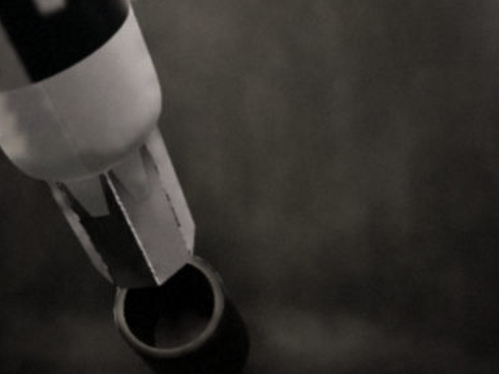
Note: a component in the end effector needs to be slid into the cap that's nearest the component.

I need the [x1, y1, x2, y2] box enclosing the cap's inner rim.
[123, 260, 215, 349]
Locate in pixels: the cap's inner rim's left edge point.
(122, 309)
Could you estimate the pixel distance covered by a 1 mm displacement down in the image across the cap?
6.7
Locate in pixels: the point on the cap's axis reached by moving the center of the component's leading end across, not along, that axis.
(143, 270)
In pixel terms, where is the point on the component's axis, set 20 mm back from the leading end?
(84, 121)
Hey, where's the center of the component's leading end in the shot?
(145, 246)
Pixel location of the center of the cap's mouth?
(168, 303)
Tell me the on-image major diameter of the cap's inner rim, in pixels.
94
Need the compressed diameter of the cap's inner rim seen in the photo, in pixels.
86
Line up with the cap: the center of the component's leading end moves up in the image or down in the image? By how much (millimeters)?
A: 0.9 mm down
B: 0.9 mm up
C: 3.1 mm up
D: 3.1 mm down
D
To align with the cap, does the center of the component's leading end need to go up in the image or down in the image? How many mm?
3.1 mm down
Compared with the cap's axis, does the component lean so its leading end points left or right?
Right
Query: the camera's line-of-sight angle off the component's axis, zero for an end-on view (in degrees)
44
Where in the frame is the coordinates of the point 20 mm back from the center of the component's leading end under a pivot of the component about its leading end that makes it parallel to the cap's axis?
(88, 162)
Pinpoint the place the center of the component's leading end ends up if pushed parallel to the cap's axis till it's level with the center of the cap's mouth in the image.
(169, 283)
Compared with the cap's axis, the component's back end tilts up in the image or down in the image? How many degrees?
16° up
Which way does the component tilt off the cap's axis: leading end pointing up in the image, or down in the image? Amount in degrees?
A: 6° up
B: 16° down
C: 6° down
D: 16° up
B
